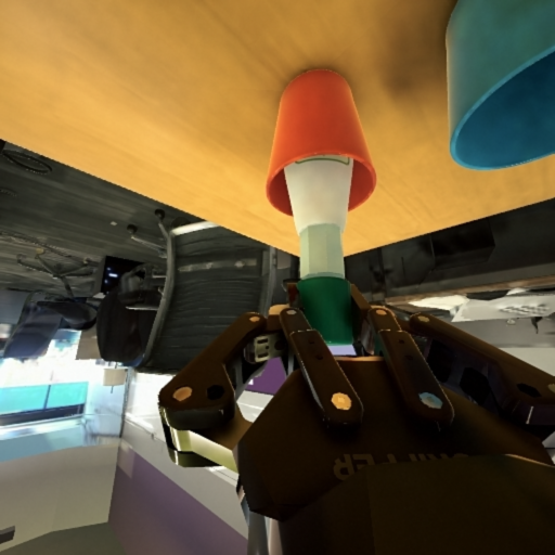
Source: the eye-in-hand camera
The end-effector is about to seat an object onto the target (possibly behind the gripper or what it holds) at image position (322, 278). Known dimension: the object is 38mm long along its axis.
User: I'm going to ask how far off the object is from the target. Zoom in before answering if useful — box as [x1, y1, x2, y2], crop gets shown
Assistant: [260, 240, 370, 350]
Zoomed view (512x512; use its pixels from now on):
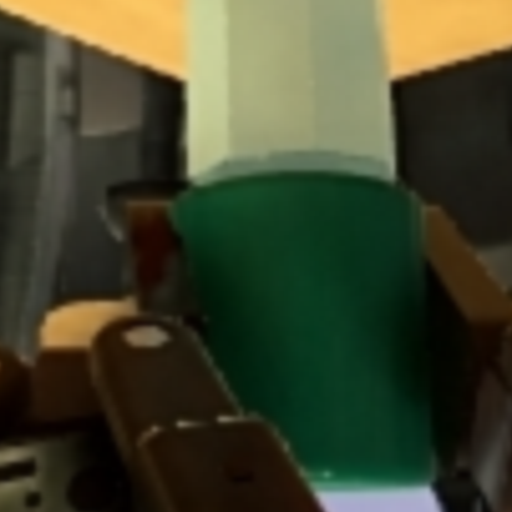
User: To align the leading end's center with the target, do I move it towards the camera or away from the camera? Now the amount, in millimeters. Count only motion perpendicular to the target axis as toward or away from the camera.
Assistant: Unclear from this view: probably between 1.0 mm towards and 11.0 mm away. A closer look or another angle would help.
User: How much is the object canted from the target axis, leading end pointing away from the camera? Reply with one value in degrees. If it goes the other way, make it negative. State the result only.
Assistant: 1
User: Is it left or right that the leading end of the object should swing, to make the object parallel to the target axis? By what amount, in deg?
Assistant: Left, 1°
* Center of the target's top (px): (292, 180)
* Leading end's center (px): (293, 203)
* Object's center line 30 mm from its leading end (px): (299, 422)
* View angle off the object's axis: 74°
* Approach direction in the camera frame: [0.00, -0.96, 0.28]
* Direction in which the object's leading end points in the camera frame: [0.03, -0.96, 0.29]
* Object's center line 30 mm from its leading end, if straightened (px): (304, 422)
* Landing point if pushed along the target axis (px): (292, 177)
